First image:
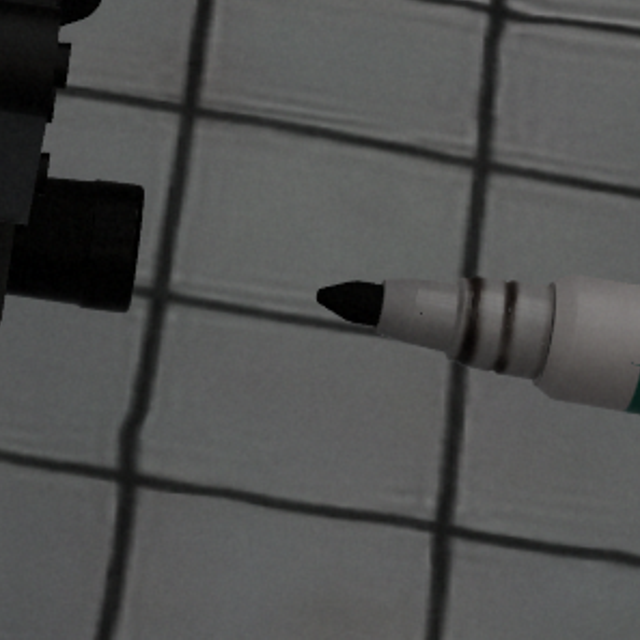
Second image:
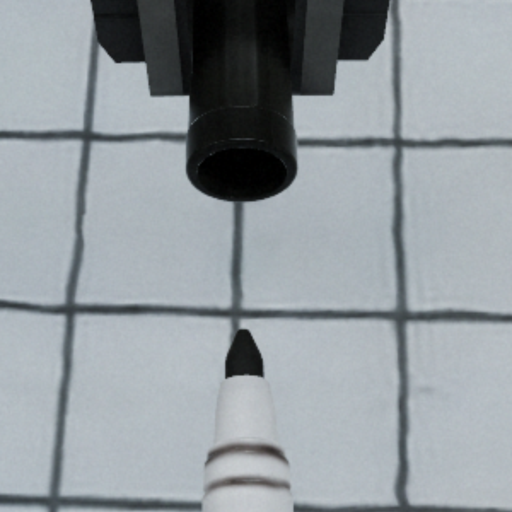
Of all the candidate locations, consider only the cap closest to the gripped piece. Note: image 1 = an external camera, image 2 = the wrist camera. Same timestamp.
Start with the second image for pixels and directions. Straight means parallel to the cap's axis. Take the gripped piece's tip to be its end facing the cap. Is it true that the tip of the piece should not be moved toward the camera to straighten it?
Yes
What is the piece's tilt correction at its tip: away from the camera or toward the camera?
The tip needs 4° away from the camera.
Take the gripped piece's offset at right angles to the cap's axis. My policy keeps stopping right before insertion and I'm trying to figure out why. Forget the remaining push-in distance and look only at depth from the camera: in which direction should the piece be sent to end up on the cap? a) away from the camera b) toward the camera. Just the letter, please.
b
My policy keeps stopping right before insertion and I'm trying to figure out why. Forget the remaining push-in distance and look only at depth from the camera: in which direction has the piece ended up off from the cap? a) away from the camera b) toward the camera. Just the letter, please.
a
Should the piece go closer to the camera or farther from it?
Closer
